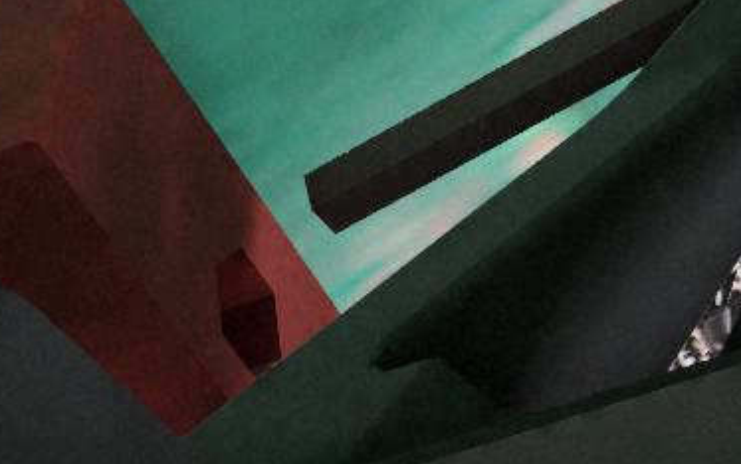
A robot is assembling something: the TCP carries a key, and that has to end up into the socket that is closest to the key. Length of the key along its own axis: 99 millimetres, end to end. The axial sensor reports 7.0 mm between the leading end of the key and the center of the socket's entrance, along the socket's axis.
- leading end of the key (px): [327, 200]
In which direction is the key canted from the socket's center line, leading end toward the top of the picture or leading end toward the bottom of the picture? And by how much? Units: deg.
9° down
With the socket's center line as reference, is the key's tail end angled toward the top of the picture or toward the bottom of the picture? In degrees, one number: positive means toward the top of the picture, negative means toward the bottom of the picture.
9
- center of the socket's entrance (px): [248, 312]
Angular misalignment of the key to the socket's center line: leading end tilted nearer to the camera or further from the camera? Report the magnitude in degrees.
6° further
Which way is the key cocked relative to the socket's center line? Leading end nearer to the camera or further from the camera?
further
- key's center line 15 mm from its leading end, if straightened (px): [522, 131]
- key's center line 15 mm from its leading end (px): [502, 103]
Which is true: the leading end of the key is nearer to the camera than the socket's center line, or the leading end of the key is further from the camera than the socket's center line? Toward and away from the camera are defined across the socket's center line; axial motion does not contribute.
further
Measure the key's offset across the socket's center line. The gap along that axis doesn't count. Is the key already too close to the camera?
No
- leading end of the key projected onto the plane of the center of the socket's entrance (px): [237, 231]
